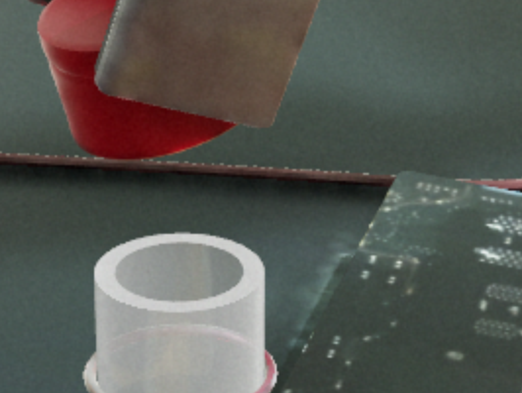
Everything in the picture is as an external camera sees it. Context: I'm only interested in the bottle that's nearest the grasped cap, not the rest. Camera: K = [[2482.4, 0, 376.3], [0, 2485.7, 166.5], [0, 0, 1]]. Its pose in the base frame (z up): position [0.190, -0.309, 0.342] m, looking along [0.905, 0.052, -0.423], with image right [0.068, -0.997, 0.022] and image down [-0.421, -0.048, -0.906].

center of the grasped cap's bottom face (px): [173, 103]
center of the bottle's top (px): [179, 271]
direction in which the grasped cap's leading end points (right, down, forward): [0.25, 0.84, 0.49]
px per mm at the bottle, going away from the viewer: 3.1
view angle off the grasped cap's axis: 64°
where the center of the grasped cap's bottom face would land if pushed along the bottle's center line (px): [175, 256]
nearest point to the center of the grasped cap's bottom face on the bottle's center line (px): [177, 116]
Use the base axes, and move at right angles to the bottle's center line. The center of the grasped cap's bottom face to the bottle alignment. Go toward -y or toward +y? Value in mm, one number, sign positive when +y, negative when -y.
-1.3
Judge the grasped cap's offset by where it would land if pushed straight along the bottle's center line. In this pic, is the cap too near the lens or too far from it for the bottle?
Too far
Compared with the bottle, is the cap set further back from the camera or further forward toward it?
Further back
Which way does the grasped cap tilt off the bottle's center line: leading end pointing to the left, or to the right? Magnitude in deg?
16° right
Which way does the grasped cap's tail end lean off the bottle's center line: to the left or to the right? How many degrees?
16° left
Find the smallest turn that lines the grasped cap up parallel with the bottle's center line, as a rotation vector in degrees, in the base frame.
[15, 6, 0]
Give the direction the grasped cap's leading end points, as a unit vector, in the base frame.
[0.10, -0.26, -0.96]
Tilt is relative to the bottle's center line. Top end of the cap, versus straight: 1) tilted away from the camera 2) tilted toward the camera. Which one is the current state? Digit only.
2
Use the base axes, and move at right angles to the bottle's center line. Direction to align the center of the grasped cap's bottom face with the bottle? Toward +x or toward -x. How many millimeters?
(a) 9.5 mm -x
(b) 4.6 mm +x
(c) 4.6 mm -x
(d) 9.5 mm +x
c
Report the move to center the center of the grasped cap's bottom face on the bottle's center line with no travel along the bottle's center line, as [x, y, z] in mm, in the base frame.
[-4.6, -1.3, 0.0]
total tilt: 16°
